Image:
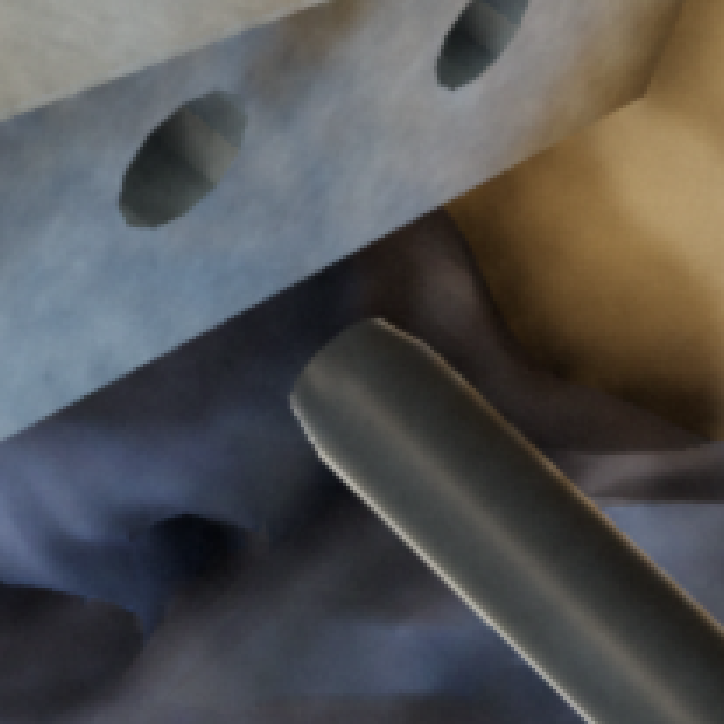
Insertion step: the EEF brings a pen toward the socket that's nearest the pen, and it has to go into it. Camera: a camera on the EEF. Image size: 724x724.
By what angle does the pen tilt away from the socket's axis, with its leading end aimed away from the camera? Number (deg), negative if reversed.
0
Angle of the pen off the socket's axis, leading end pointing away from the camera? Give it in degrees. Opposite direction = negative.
0
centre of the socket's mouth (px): (184, 161)
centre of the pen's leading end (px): (336, 364)
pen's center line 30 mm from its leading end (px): (629, 649)
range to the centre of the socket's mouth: 13.5 cm
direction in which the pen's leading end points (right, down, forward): [-0.72, -0.66, 0.22]
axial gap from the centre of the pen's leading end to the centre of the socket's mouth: 18.9 mm
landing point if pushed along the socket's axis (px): (156, 211)
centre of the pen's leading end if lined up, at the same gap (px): (368, 314)
